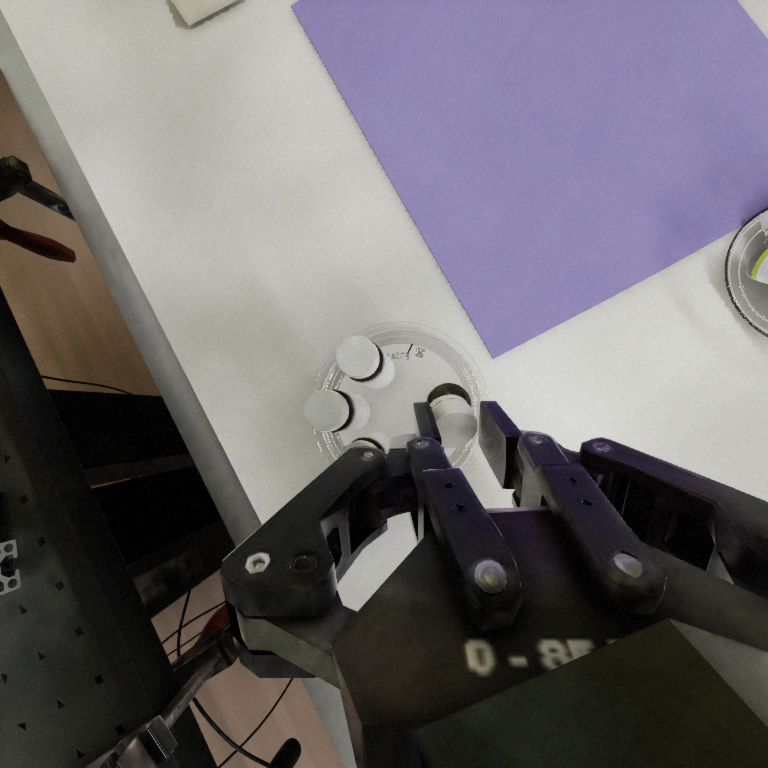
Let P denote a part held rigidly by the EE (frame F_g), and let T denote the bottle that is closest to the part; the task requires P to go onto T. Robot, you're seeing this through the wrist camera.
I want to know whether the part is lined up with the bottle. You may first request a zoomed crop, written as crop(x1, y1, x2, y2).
crop(400, 370, 500, 470)
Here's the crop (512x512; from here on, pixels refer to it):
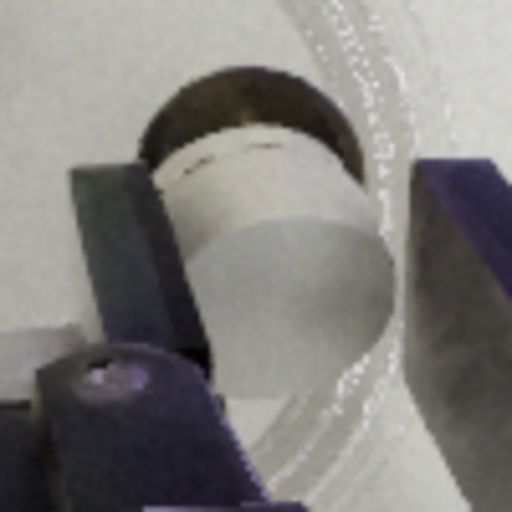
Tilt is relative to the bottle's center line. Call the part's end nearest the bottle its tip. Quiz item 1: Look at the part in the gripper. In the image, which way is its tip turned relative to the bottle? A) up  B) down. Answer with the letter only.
A
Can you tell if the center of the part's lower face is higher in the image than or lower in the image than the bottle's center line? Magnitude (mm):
3.8 mm lower
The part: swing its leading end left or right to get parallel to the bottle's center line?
Right
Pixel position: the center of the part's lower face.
[240, 215]
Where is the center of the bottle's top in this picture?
[253, 178]
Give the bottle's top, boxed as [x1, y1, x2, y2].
[161, 87, 345, 269]
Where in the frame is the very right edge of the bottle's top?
[347, 177]
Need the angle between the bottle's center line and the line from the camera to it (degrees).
2
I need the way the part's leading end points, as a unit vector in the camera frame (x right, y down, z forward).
[-0.11, -0.56, 0.82]
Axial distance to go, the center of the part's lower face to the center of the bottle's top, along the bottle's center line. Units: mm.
Can't tell exactly when looking along the axis: about 9 to 29 mm. A look from the side would settle it.
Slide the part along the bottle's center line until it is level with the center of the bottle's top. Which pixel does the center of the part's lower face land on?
[236, 216]
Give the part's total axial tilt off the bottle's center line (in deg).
41
